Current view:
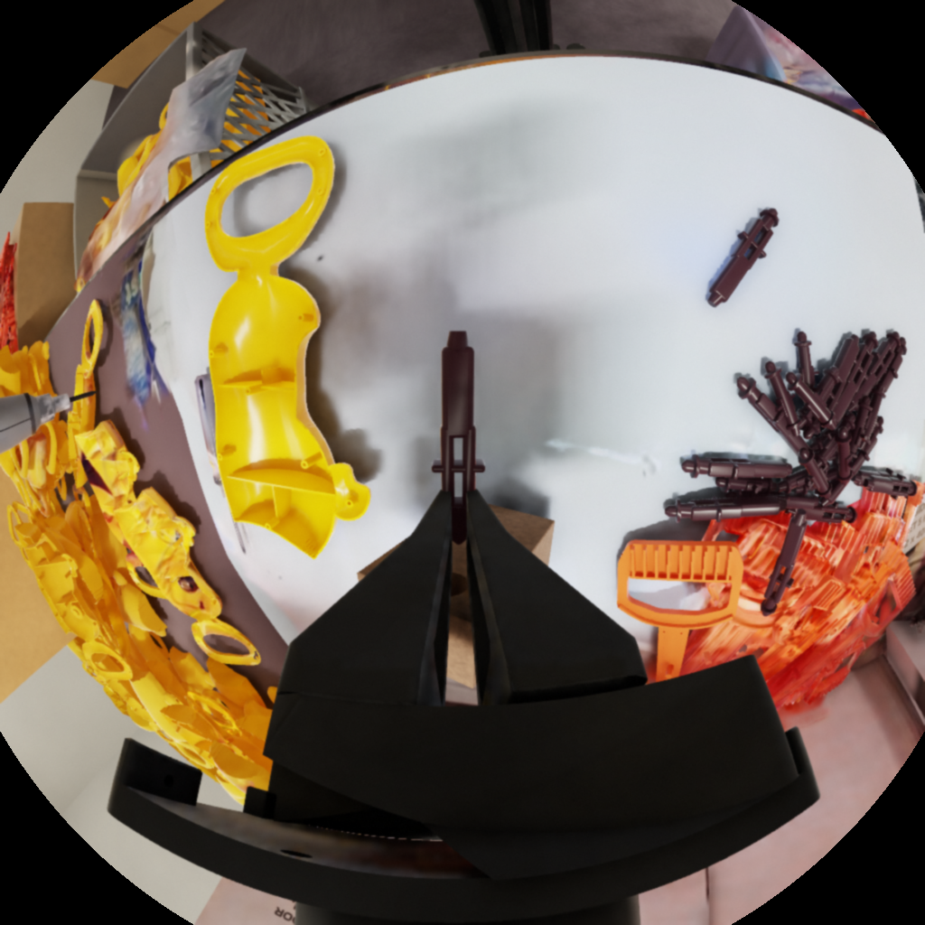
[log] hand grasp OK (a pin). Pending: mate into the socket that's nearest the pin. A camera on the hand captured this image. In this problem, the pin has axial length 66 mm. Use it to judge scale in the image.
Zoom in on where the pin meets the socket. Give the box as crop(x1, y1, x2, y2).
crop(370, 420, 590, 640)
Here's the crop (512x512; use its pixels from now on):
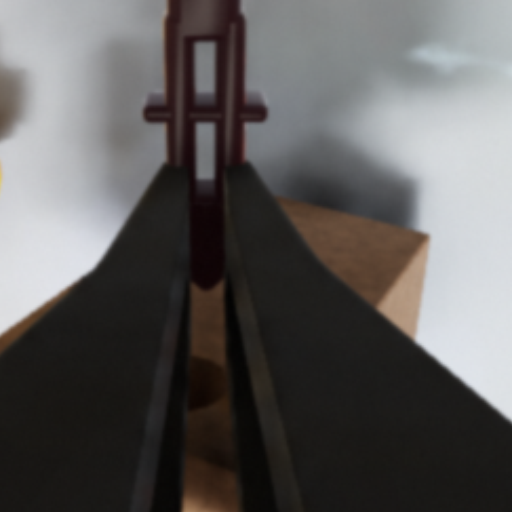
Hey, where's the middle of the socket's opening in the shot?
(186, 381)
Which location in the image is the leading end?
(206, 286)
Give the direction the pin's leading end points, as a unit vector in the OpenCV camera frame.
[0.00, 0.94, 0.35]
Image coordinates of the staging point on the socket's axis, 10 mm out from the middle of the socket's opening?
(185, 327)
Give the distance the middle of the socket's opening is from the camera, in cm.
12.8 cm
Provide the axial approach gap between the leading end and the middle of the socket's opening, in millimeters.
15.1 mm
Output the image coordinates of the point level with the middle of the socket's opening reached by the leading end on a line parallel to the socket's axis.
(206, 370)
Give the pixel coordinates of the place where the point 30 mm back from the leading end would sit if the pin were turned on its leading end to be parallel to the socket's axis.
(207, 84)
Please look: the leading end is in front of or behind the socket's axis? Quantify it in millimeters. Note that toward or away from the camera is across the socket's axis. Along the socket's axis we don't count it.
behind, 2.7 mm
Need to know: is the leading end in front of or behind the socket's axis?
behind
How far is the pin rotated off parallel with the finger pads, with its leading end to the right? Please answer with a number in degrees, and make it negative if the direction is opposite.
0
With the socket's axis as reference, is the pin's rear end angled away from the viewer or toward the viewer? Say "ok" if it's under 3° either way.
ok
